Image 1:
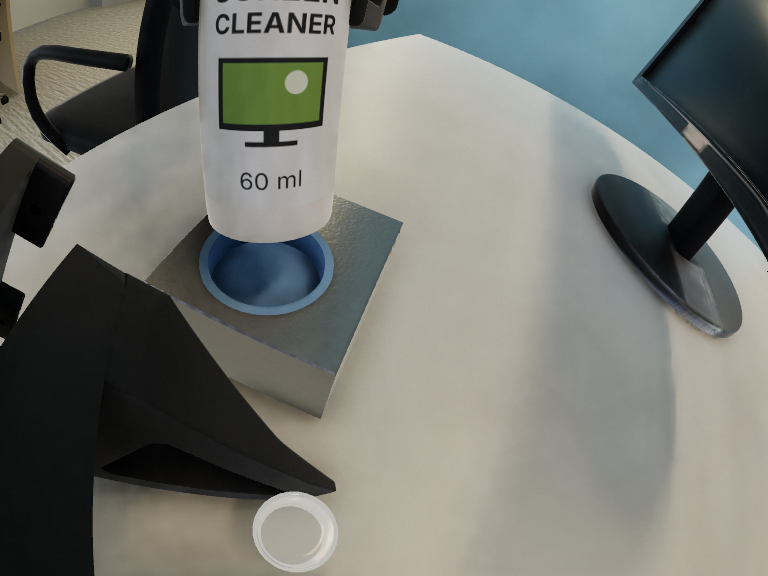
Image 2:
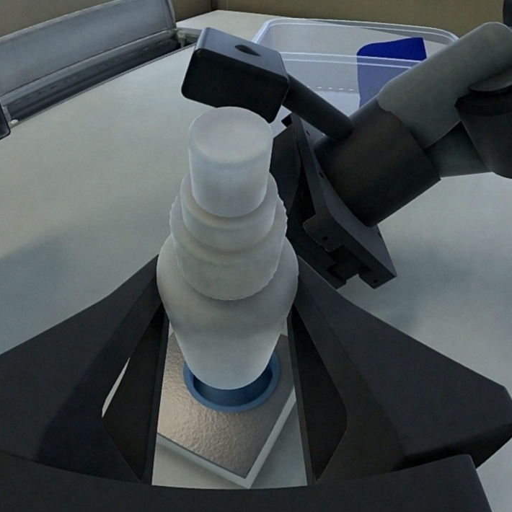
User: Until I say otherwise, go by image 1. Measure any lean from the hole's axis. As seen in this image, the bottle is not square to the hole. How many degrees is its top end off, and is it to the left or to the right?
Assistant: 5 degrees, to the left
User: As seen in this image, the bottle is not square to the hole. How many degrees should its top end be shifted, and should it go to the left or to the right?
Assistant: 5 degrees, to the right
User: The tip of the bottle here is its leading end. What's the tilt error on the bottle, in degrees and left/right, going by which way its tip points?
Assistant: 5° right
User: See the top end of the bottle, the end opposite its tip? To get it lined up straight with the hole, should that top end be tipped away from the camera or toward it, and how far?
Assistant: Toward the camera, 13 degrees.
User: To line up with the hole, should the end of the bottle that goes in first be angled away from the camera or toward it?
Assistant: away
